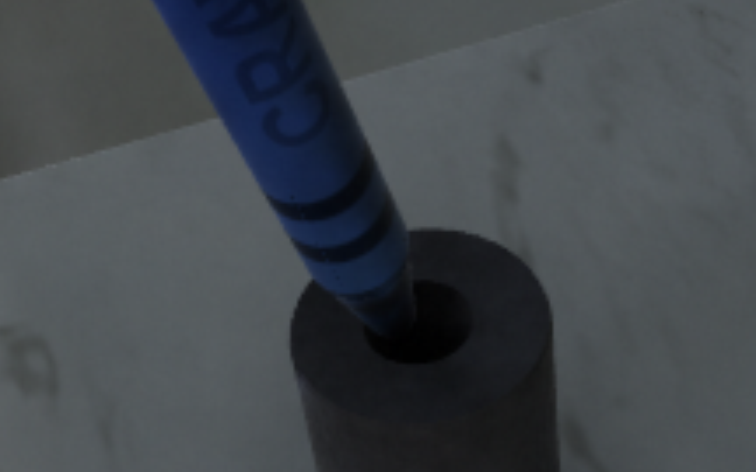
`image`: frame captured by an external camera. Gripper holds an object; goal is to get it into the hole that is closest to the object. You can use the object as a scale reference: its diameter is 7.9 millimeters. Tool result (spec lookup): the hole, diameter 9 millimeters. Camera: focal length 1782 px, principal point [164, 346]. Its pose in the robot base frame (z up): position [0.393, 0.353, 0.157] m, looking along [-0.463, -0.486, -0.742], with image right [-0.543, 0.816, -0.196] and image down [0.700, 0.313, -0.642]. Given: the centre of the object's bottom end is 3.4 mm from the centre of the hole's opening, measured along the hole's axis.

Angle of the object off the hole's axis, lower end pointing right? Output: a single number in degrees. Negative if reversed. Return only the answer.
9
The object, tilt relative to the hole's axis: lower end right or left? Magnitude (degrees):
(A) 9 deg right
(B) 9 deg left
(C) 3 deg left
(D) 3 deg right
A
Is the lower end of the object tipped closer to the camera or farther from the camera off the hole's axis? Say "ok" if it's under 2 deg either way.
farther
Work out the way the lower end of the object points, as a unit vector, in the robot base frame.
[-0.27, 0.01, -0.96]
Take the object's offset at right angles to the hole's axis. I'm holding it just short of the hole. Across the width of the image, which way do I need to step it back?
To the right.
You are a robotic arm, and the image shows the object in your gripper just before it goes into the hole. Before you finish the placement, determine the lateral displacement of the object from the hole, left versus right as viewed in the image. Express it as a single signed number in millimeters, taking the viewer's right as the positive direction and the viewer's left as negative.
-1.8 mm
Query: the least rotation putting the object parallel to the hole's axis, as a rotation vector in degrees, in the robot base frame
[0, -15, 0]
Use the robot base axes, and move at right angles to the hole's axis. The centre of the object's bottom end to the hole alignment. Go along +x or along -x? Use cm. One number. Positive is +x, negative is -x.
-0.32
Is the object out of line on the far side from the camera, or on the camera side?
On the camera side, 2.6 mm.
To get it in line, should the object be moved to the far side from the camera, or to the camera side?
To the far side from the camera, 2.6 mm.
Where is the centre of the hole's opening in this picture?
[418, 321]
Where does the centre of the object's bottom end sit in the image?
[395, 321]
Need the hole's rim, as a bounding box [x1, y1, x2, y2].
[362, 280, 473, 364]
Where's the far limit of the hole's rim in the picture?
[411, 281]
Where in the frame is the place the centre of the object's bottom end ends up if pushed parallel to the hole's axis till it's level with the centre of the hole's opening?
[399, 349]
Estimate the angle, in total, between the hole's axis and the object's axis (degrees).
15 deg
